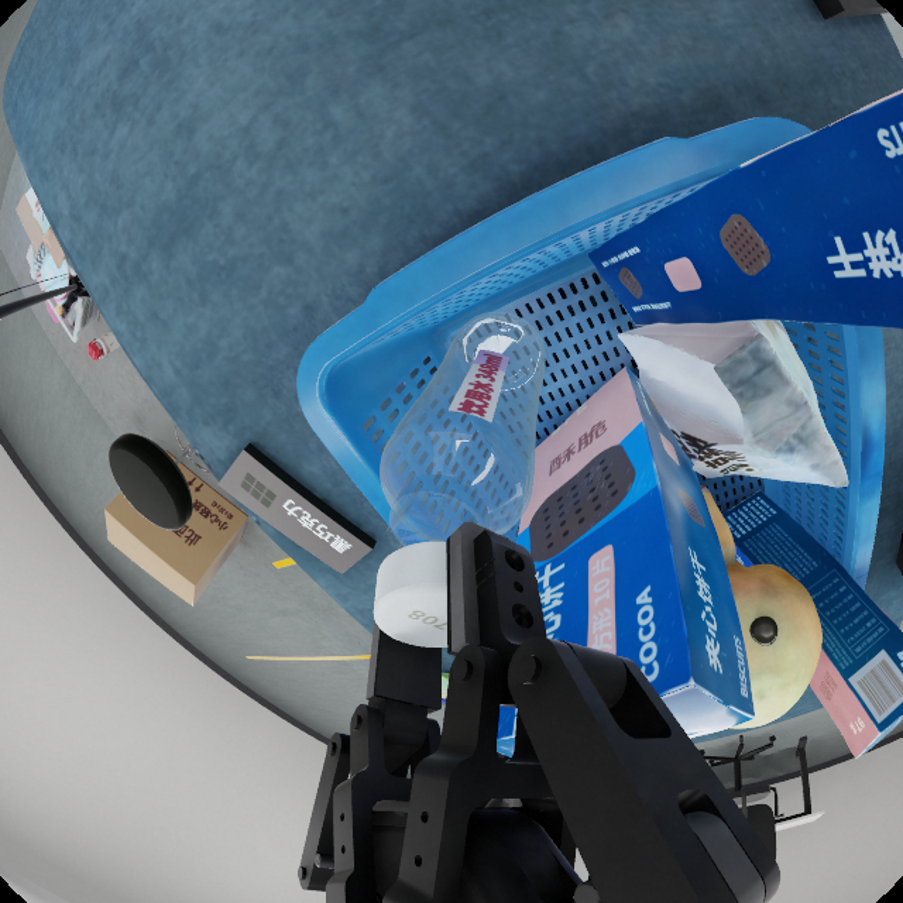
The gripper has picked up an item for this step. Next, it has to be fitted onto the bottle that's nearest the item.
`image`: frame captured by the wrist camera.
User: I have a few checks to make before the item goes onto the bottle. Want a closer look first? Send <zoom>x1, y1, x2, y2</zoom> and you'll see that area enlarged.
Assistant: <zoom>350, 460, 560, 670</zoom>
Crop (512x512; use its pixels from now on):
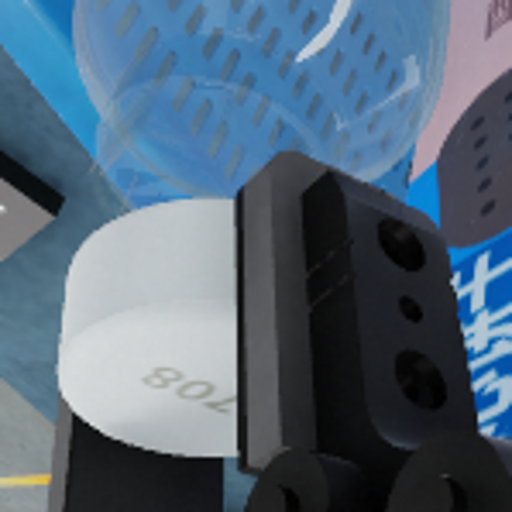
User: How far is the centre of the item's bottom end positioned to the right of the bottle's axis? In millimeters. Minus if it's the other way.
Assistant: 4.8
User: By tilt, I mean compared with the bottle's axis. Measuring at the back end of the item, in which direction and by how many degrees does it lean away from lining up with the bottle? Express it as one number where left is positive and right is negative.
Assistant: -14.7°
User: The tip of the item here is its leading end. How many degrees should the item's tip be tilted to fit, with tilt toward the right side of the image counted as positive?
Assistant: 14.7°
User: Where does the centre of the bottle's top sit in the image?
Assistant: [196, 212]
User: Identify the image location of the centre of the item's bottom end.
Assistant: [211, 282]
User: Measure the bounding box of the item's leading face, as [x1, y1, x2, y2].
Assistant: [69, 191, 353, 355]
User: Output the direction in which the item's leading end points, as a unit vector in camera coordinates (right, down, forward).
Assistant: [-0.02, -0.62, 0.79]
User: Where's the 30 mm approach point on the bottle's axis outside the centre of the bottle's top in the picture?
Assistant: [127, 398]
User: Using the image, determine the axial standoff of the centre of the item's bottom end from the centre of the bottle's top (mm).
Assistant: 10.2 mm
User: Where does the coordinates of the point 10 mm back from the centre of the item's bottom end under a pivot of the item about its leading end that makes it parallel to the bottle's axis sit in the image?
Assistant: [190, 345]
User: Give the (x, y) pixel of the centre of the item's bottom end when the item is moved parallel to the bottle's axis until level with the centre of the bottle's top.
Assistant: [231, 223]
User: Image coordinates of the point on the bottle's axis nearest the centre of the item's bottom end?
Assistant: [175, 271]
